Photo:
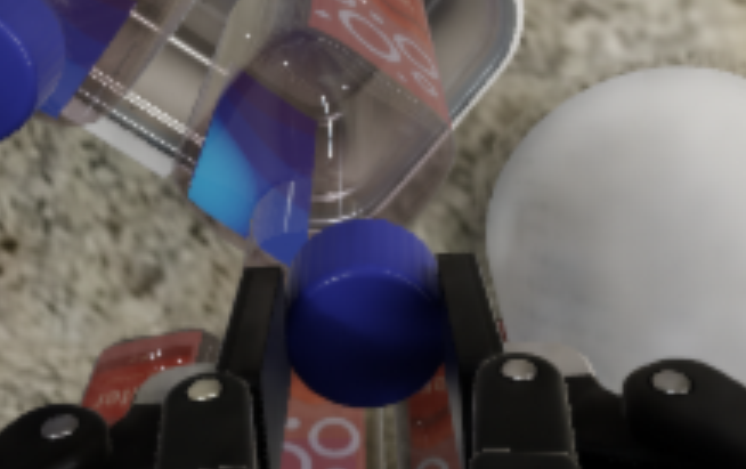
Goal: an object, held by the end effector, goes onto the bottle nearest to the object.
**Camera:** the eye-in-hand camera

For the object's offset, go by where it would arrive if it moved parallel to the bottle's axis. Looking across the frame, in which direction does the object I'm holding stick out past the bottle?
To the right.
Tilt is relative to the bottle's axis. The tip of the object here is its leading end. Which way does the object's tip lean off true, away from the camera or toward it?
Away
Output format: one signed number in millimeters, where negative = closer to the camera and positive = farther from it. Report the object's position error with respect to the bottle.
-3.9
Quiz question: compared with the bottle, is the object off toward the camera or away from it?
Toward it
